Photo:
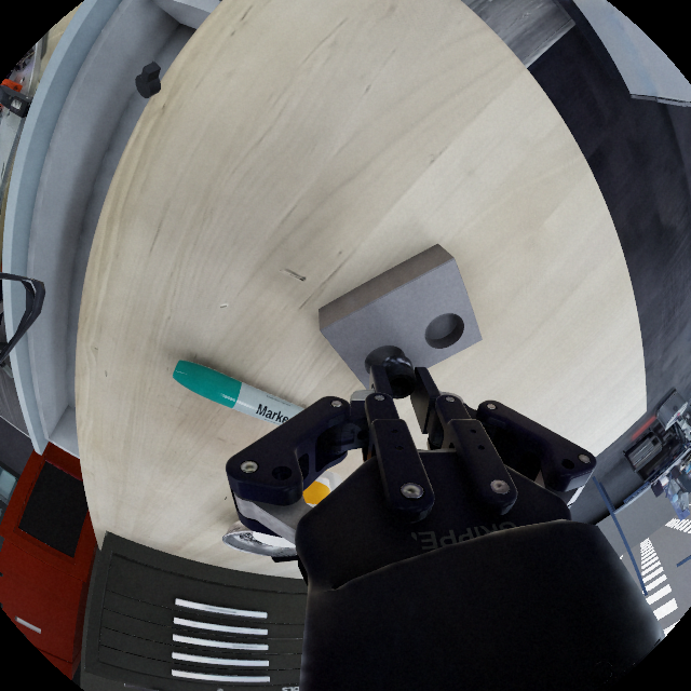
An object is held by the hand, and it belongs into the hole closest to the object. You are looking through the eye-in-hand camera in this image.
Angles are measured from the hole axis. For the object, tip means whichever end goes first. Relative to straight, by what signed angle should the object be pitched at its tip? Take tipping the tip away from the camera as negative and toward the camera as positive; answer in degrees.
+7°
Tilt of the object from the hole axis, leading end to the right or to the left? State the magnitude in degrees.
5 deg right
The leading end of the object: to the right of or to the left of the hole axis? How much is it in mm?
5.1 mm right
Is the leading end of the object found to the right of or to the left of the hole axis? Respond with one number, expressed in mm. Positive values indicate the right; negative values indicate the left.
5.1
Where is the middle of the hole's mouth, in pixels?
(385, 362)
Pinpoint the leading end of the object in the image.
(396, 369)
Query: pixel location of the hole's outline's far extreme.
(390, 376)
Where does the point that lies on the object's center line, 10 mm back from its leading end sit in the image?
(398, 379)
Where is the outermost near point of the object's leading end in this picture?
(392, 355)
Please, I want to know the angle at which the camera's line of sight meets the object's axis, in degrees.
37
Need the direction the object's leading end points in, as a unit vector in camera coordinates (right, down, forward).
[0.03, -0.53, 0.85]
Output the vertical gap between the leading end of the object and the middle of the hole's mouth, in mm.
7.9
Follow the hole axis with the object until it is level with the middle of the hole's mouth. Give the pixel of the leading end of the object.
(393, 360)
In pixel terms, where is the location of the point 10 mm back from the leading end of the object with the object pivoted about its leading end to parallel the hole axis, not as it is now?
(400, 380)
